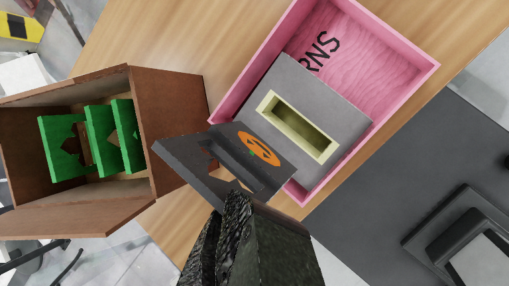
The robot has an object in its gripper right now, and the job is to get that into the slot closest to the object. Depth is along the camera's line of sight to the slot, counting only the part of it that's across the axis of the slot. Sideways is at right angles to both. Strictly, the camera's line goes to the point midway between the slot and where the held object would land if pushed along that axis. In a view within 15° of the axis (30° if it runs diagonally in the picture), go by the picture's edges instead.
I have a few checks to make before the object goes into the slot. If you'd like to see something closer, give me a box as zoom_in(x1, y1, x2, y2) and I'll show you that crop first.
zoom_in(170, 50, 390, 270)
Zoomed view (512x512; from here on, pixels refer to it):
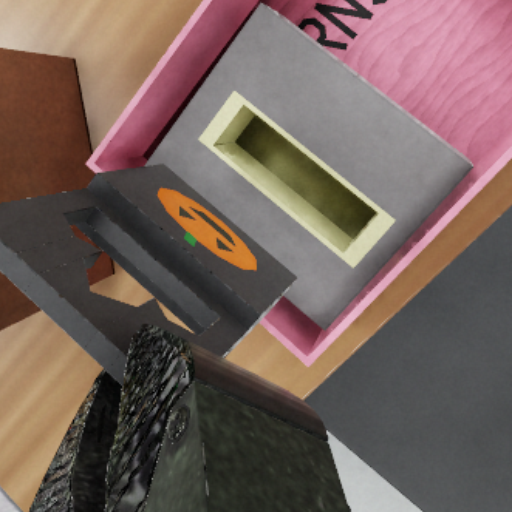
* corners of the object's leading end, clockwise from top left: [163, 163], [298, 277], [266, 314], [136, 200]
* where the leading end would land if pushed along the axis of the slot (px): [236, 225]
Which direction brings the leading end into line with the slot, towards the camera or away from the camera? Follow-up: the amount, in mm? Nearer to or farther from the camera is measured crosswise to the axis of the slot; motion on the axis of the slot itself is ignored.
towards, 29.5 mm
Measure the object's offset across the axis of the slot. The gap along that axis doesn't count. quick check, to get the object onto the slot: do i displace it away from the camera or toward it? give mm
toward the camera, 29.5 mm
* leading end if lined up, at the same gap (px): [277, 185]
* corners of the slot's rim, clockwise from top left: [243, 104], [379, 213], [343, 253], [212, 145]
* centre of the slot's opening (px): [293, 178]
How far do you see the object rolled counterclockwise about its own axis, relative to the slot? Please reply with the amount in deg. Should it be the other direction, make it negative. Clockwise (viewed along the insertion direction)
0
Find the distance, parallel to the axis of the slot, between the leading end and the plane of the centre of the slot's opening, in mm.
Hard to tell when looking along the axis: about 13 to 41 mm. A side view would settle it.
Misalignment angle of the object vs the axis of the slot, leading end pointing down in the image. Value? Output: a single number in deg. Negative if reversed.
+1
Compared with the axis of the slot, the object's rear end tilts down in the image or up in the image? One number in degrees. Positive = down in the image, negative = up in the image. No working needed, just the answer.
-1
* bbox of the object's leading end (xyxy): [136, 163, 298, 314]
